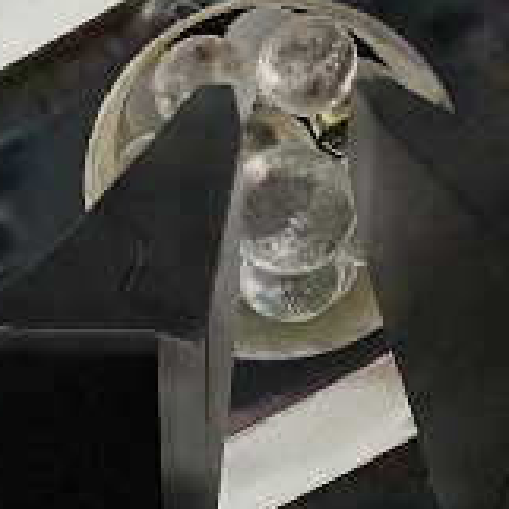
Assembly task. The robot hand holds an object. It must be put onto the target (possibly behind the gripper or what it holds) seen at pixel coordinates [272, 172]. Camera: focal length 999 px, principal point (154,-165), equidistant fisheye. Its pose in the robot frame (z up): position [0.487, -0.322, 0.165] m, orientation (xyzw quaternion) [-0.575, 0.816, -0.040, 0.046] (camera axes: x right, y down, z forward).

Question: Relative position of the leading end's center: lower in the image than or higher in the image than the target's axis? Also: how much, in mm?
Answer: 3.6 mm higher
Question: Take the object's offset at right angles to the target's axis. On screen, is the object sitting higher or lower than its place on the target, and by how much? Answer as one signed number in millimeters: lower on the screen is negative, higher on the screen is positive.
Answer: +3.6 mm
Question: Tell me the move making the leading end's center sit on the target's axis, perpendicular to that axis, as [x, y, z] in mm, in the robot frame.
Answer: [-3.8, 0.1, 0.0]
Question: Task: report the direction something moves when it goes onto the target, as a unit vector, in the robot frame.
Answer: [0.00, 0.00, -1.00]
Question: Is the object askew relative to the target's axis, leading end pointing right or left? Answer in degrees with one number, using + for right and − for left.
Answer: -1
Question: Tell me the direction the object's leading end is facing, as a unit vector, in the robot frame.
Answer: [0.00, 0.01, -1.00]
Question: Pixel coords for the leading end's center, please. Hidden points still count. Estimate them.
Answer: (289,208)
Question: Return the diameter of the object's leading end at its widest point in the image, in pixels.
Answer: 137
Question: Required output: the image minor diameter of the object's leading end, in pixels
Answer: 128
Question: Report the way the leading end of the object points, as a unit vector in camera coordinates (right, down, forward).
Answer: [0.01, 0.12, 0.99]
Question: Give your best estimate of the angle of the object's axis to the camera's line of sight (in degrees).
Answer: 16
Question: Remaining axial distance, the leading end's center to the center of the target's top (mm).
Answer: Can't tell exactly from nearly end-on: about 29 to 46 mm. A side view would settle it.
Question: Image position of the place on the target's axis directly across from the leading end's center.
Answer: (299,237)
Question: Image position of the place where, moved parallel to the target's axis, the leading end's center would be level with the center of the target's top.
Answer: (265,149)
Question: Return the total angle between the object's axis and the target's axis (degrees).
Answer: 1
